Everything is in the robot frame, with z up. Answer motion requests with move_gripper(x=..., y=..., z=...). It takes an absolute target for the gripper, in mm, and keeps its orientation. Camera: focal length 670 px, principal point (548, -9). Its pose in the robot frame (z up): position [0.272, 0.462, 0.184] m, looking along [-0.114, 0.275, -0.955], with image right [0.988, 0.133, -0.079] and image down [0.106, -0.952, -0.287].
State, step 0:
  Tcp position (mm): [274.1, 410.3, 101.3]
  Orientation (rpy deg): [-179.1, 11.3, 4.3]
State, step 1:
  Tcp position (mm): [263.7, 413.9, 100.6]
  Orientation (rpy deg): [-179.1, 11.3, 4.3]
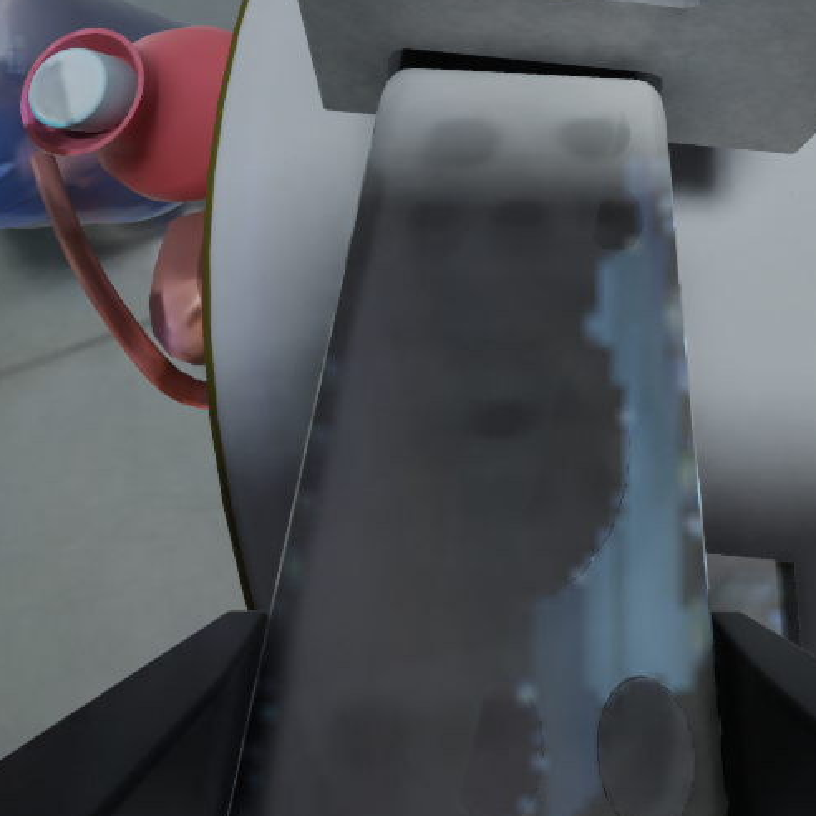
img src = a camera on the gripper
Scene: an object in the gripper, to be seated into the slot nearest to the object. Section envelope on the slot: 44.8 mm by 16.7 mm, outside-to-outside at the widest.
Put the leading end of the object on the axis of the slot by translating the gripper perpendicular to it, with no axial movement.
move_gripper(x=263.5, y=413.0, z=98.5)
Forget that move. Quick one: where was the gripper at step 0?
[274.1, 410.3, 101.3]
